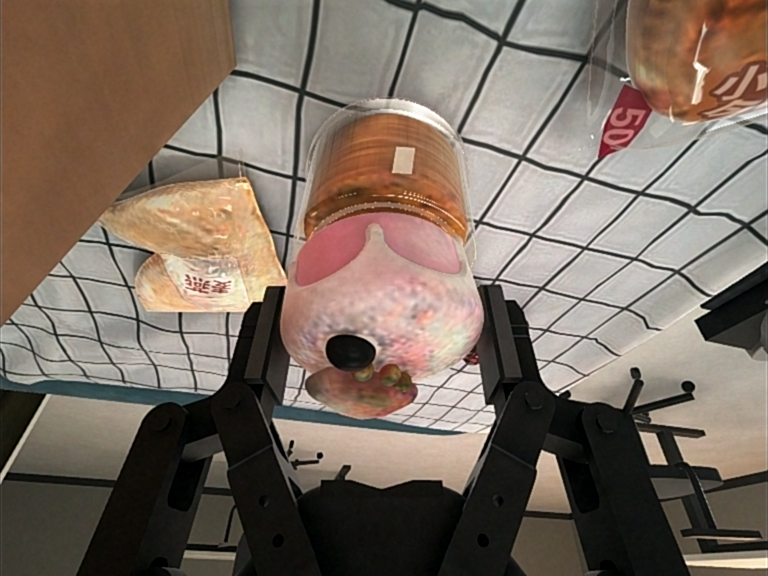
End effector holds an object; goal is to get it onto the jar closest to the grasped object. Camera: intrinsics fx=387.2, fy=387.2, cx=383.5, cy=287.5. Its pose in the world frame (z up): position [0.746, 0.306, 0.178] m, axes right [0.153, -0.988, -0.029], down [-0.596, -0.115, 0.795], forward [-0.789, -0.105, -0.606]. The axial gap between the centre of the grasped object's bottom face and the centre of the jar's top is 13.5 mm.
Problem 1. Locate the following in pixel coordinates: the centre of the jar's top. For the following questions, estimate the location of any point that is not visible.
[384, 263]
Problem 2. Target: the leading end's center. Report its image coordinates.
[381, 268]
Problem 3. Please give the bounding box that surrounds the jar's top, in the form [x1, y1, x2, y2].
[292, 190, 476, 313]
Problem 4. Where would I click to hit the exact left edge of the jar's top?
[293, 259]
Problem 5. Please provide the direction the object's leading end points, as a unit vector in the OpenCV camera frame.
[-0.07, -0.80, 0.59]
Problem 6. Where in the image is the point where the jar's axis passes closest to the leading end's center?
[383, 287]
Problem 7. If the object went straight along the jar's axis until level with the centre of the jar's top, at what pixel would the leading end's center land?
[382, 243]
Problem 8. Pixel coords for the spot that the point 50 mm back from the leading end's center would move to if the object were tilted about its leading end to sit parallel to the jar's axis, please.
[375, 388]
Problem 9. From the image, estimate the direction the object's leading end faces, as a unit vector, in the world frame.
[0.00, 0.10, -0.99]
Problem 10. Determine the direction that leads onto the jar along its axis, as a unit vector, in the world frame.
[0.00, 0.00, -1.00]
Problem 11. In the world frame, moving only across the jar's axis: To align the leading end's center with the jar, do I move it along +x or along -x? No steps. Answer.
-x
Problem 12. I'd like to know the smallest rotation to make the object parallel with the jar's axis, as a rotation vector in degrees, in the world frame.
[-6, 0, 0]
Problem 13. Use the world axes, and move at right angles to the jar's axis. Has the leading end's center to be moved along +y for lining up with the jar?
No
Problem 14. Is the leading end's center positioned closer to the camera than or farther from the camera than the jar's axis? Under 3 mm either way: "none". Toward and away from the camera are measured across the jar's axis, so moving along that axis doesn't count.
Closer
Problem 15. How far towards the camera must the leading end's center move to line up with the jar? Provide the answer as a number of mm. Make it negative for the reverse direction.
-13
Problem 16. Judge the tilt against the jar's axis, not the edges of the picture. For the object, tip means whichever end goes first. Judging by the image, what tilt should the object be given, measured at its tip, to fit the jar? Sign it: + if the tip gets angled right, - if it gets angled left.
6°
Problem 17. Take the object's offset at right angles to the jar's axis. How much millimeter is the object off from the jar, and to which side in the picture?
1 mm to the left
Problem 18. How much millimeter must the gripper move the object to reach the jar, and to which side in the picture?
1 mm to the right
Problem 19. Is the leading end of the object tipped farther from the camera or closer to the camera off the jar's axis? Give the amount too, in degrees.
Closer, 1 deg
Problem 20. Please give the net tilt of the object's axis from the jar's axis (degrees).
6 deg
